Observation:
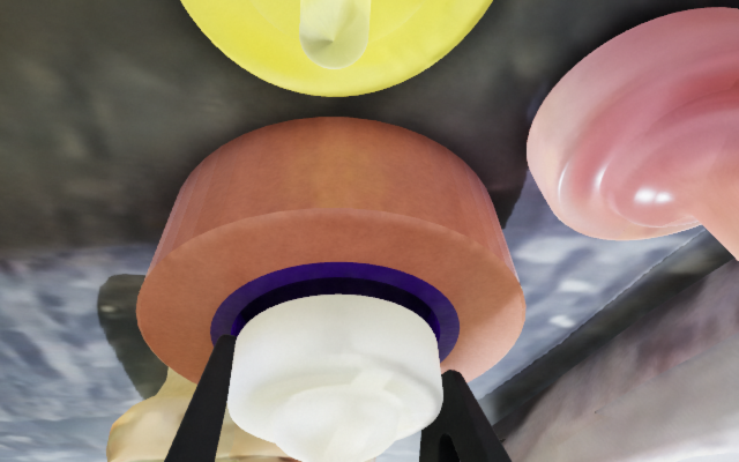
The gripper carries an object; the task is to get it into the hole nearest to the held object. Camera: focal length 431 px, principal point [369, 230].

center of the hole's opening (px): [336, 343]
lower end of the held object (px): [336, 351]
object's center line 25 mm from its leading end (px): [335, 451]
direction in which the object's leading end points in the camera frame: [-0.04, -0.73, 0.68]
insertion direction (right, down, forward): [-0.04, -0.73, 0.68]
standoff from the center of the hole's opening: 0.0010 m
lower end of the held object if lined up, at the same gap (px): [336, 346]
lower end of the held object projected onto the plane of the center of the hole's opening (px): [336, 348]
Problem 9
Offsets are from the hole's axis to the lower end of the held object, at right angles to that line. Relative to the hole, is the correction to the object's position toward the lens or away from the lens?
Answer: Toward the lens
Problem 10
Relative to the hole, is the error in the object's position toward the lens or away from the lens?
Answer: Away from the lens
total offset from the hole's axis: 0.0026 m
